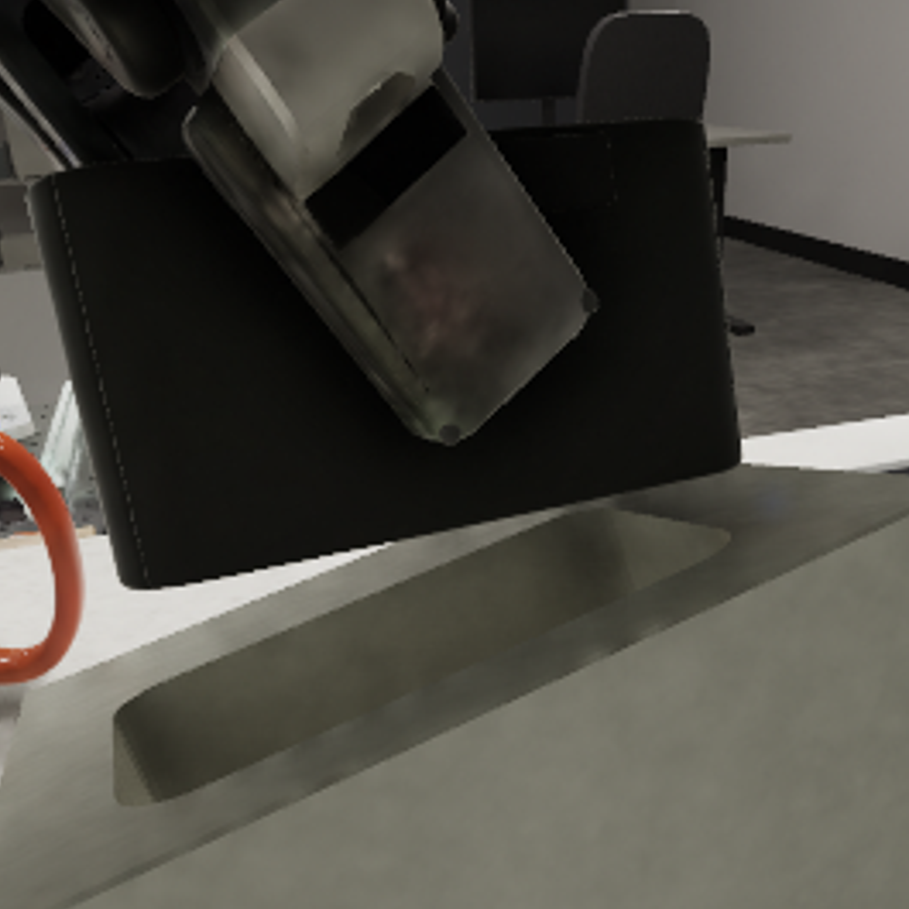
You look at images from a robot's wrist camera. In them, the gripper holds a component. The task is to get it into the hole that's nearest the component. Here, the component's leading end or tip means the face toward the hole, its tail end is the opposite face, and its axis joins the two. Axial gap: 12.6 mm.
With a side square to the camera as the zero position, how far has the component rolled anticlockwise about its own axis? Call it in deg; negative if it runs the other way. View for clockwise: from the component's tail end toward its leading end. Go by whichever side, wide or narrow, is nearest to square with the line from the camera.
15
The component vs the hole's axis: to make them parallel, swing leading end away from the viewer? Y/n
Yes
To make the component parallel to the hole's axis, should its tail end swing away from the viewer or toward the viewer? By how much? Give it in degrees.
3 degrees toward
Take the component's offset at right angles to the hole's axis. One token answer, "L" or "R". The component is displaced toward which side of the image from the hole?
R
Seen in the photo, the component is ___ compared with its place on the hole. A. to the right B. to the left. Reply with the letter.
A
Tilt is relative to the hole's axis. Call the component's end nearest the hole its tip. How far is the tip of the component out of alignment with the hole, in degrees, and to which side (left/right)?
10 degrees, left
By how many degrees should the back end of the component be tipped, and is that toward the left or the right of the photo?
10°, toward the left.
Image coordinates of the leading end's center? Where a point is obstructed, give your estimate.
(421, 511)
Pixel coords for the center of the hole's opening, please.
(407, 626)
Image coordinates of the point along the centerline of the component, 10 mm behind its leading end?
(407, 434)
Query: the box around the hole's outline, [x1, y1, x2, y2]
[111, 504, 759, 827]
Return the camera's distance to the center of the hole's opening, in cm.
13.8 cm
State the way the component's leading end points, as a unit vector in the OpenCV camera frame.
[0.16, 0.97, 0.21]
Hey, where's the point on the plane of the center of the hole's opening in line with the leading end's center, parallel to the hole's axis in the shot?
(453, 599)
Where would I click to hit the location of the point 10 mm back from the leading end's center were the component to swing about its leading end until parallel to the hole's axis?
(394, 438)
